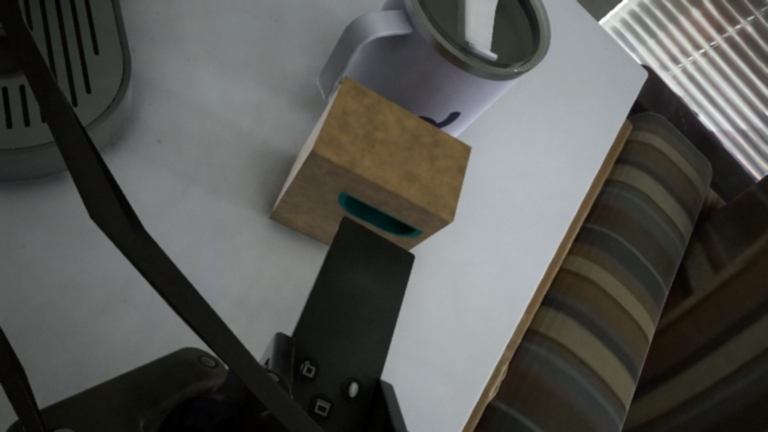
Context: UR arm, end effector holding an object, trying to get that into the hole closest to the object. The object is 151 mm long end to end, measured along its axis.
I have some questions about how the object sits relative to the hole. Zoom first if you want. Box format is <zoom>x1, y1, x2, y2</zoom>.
<zoom>250, 122, 560, 432</zoom>
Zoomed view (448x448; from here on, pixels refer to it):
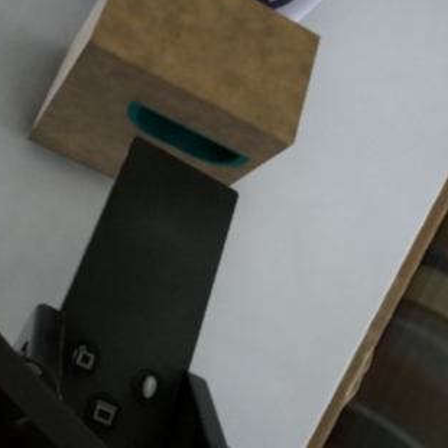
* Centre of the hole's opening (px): (183, 139)
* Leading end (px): (179, 172)
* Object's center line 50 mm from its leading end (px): (128, 312)
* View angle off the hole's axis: 61.2°
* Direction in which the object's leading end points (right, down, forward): [0.27, -0.73, 0.63]
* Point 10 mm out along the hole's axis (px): (175, 164)
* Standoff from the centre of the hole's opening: 18.0 mm
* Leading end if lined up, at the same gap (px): (168, 184)
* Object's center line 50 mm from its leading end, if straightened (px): (129, 323)
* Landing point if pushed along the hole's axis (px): (195, 126)

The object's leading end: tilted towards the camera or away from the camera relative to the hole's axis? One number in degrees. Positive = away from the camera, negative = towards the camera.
+9.5

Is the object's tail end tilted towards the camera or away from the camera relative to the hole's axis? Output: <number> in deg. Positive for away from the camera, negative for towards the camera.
-9.5

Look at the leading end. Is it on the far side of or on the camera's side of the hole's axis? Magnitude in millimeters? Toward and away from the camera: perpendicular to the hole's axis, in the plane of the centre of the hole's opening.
Camera's side, 11.0 mm

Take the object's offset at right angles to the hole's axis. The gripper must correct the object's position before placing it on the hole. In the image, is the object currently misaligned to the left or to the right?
To the right

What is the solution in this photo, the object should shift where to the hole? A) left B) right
A
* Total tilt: 9.6°
